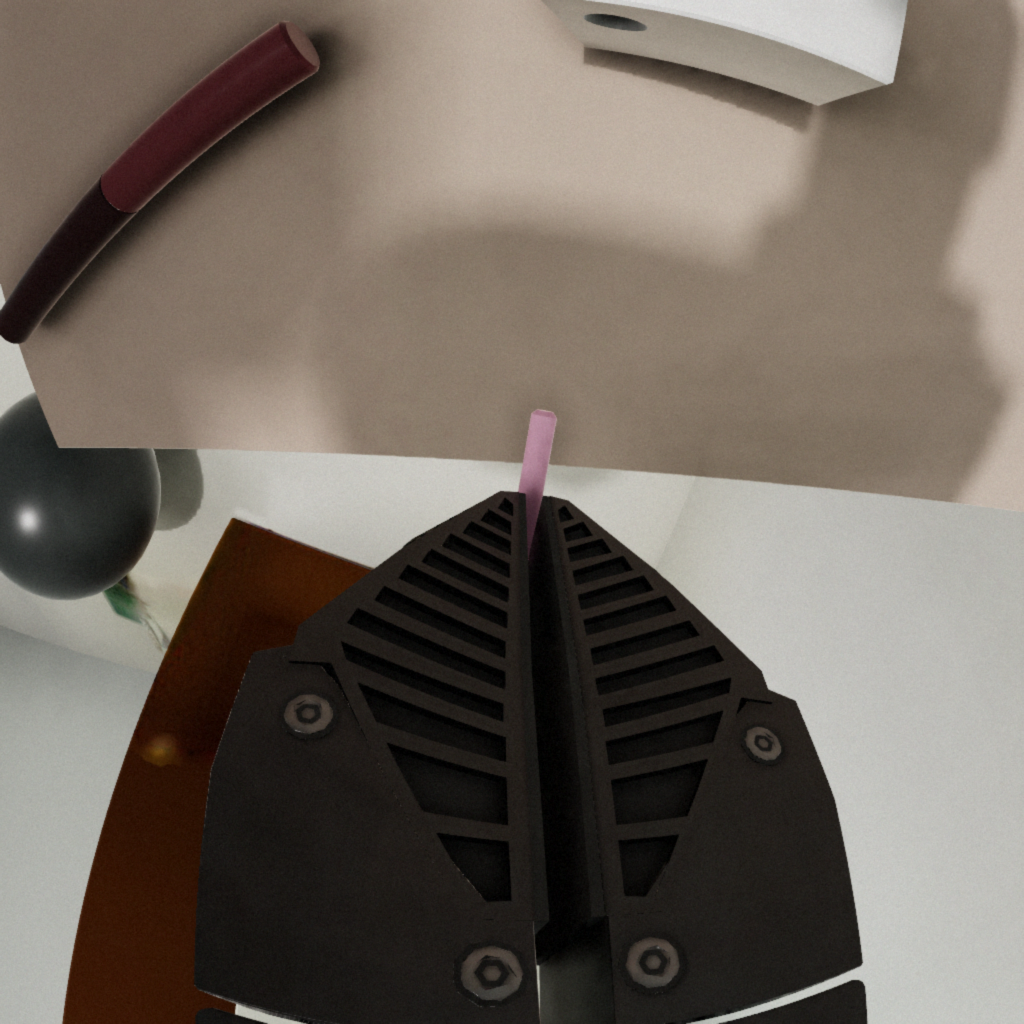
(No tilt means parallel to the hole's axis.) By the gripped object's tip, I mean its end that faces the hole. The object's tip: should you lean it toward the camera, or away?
toward
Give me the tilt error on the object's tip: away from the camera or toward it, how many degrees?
Away from the camera, 26°
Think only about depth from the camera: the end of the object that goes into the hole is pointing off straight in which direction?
Away from the camera
